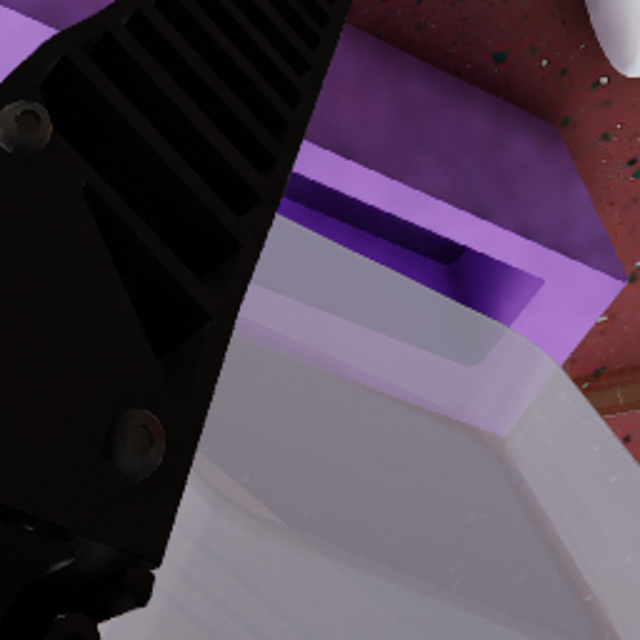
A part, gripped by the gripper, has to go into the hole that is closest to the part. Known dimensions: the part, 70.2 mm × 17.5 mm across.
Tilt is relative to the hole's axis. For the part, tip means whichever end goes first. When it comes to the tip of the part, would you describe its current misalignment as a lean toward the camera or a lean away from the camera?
Away
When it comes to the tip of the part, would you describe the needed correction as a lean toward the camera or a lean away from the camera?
Toward
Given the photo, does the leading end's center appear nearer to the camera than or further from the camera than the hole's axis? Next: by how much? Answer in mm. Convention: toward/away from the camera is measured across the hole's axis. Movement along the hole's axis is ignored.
5.9 mm nearer
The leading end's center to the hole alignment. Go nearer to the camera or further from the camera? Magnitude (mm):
5.9 mm further
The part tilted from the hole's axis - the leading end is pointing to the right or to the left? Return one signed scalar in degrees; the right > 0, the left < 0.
-9
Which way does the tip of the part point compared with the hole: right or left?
Left
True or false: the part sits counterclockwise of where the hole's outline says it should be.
False.
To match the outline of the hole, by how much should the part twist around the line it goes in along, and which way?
Anticlockwise, 2°.
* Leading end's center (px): (335, 307)
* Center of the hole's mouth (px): (335, 254)
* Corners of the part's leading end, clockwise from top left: (183, 167), (526, 335), (475, 436), (120, 275)
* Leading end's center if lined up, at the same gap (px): (341, 336)
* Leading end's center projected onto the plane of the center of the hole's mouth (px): (329, 227)
